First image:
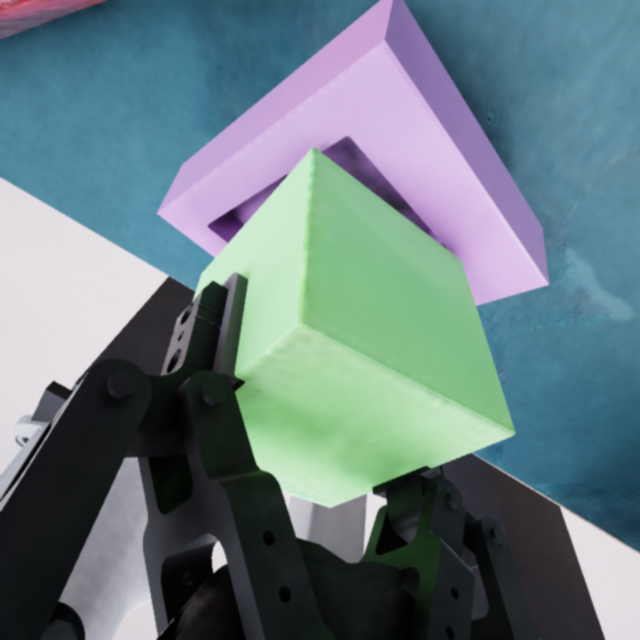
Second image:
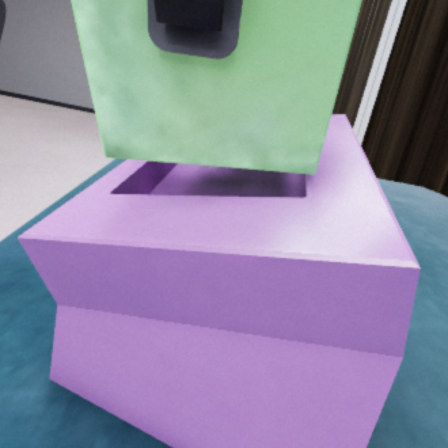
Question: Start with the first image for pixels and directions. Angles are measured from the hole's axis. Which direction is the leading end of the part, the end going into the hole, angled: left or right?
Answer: left
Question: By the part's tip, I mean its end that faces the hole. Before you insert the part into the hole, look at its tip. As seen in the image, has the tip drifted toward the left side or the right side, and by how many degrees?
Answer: The left side, 6.5 degrees
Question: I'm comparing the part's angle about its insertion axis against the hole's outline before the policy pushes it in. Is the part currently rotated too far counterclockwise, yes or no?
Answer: Yes.
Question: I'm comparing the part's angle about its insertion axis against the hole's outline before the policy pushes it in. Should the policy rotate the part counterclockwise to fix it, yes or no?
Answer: No.
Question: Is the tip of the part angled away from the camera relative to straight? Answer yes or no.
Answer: yes
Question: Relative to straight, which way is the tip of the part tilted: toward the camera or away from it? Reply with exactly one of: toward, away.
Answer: away
